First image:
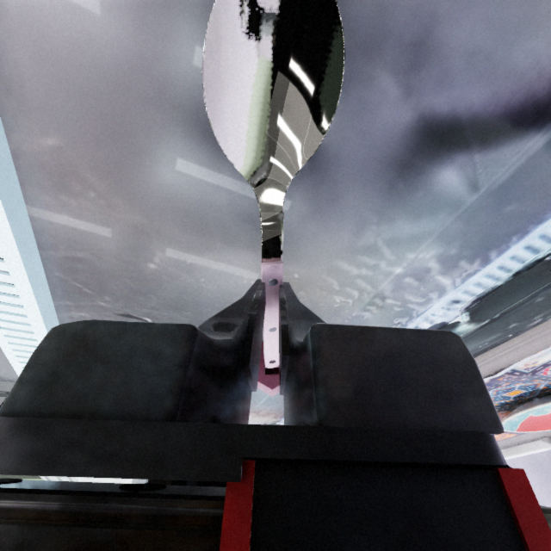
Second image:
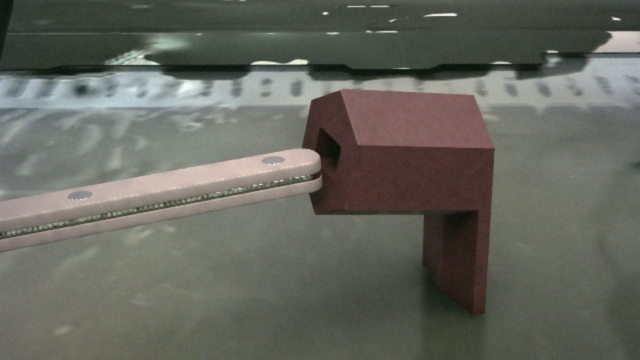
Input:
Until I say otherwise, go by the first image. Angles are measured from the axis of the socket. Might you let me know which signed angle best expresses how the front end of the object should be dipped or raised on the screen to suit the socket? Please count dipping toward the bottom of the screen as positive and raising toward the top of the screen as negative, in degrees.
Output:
-12°
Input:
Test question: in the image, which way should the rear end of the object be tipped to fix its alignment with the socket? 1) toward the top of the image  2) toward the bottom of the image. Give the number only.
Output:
2
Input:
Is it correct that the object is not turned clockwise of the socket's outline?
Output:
Yes
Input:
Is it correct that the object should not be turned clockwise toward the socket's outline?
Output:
No
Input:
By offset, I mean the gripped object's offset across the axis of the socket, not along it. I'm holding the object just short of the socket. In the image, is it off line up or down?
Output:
up
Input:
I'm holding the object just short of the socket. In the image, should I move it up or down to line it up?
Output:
down
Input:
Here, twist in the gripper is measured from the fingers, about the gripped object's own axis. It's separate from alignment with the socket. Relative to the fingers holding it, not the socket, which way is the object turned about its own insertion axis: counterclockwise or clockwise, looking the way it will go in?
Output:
Counterclockwise
